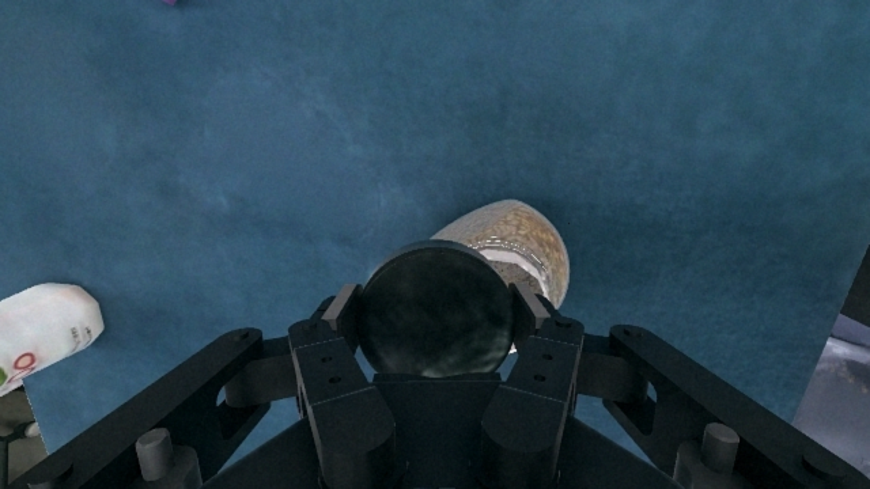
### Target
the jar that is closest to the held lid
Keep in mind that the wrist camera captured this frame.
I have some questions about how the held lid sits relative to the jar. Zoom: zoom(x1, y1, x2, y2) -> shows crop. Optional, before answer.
zoom(230, 80, 630, 480)
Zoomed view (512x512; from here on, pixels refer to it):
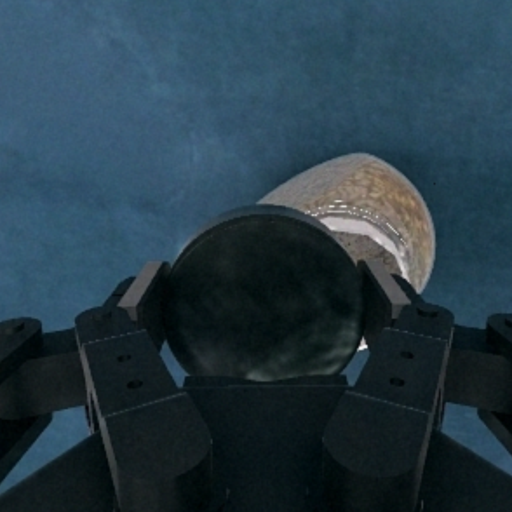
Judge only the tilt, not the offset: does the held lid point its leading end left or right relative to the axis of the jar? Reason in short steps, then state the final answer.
Leading end at x=263, y=295
10 mm back along its center line: x=264, y=309
If it were straight, that would be at x=260, y=310
The difference has a component of 3.3 px right
At about 3.19 px/mm, that's 3.3 / 3.19 = 1.0 mm
Its tail end leans asin(1.0 / 10) = 6° that way, so its leading end points left
Answer: left
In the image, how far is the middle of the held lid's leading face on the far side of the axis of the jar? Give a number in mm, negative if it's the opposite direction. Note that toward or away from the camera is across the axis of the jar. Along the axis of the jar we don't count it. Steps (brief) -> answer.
Leading end at x=263, y=295, jar at x=338, y=293
Gap along the axis ≈ 30.0 mm
Pushed straight on, it lands at x=270, y=260
Its miss has a component of 31.5 px closer to the camera
Scale that way ≈ 2.3 px/mm
Offset = 31.5 / 2.3 = 13.7 mm
Answer: -13.7
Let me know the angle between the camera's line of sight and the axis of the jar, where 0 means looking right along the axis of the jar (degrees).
28 degrees
